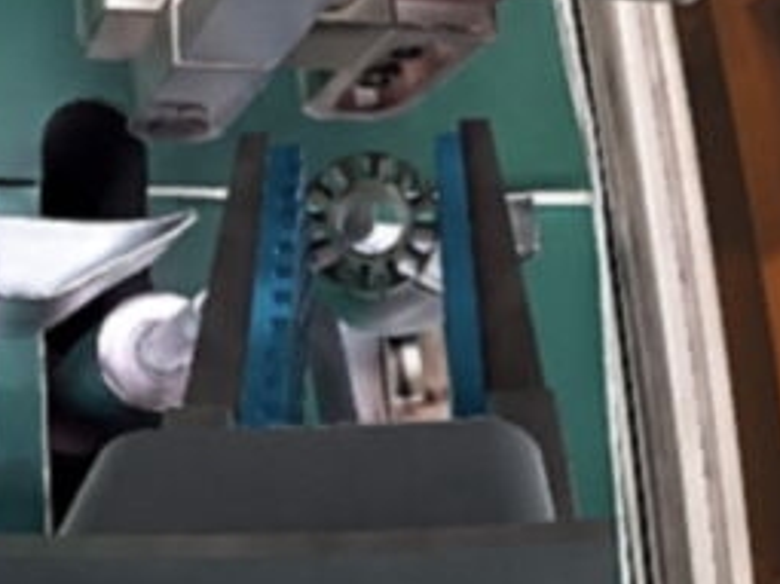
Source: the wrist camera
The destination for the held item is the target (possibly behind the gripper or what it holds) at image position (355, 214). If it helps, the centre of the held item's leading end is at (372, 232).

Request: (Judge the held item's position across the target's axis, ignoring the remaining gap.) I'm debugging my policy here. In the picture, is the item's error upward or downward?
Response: Downward

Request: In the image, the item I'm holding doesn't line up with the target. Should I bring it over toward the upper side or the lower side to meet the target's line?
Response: upper

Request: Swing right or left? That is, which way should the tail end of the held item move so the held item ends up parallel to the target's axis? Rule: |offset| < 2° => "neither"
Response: right

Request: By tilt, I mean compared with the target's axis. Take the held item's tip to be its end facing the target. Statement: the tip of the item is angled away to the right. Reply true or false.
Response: true

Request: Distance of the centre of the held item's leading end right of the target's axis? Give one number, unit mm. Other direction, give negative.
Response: 0.5

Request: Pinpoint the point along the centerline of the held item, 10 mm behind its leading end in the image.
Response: (369, 221)

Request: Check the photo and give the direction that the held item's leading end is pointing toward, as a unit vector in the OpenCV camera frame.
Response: [0.08, 0.25, 0.96]

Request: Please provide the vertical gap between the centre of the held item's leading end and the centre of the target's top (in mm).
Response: 5.0 mm

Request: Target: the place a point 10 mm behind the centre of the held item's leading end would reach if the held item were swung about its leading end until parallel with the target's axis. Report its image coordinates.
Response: (401, 213)
